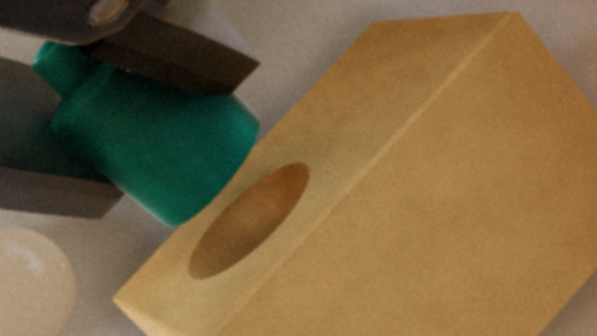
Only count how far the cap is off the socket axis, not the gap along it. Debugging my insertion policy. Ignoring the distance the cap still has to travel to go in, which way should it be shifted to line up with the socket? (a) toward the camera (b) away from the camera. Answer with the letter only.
a
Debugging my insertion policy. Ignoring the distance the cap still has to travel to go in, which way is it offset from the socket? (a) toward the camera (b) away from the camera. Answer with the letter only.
b
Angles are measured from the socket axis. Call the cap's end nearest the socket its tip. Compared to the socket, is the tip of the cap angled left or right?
Right.
